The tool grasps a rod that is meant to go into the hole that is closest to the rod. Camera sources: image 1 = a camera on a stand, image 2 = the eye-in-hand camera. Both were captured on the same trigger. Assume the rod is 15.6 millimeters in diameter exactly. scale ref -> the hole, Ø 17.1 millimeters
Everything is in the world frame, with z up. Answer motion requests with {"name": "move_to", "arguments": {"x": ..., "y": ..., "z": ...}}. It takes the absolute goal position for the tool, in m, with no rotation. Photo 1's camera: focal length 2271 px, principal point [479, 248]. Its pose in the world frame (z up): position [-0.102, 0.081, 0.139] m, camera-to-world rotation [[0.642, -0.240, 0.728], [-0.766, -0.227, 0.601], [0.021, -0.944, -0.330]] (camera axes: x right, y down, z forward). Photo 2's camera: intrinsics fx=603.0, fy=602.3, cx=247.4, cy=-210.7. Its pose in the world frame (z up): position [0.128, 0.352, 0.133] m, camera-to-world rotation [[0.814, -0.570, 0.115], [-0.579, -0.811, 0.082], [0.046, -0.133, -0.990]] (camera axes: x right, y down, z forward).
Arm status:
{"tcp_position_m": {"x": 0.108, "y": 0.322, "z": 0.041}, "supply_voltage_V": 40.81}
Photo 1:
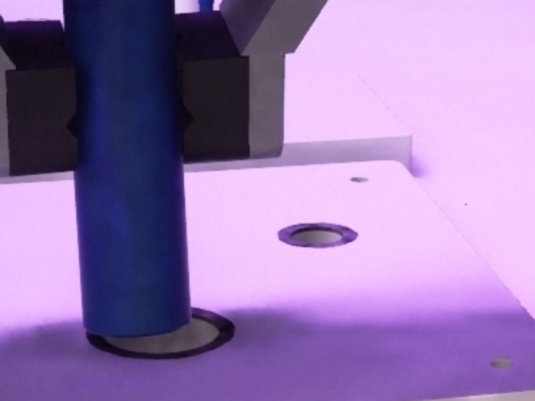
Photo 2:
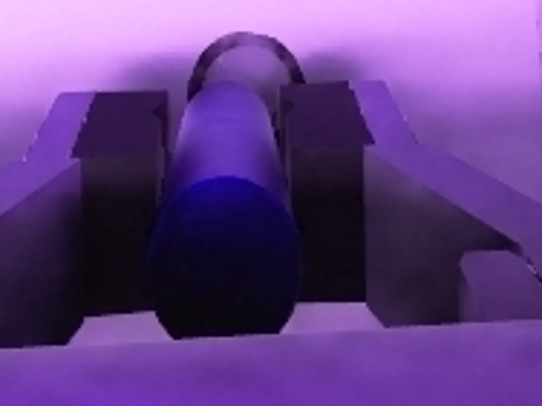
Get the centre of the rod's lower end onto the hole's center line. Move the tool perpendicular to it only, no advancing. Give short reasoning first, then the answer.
Now at {"x": 0.108, "y": 0.322, "z": 0.041}
Move by {"x": 0.006, "y": 0.001, "z": 0.000}
x: 0.108 + 0.006 = 0.114
y: 0.322 + 0.001 = 0.323
z: 0.041 + 0.000 = 0.041
=> {"name": "move_to", "arguments": {"x": 0.114, "y": 0.323, "z": 0.041}}
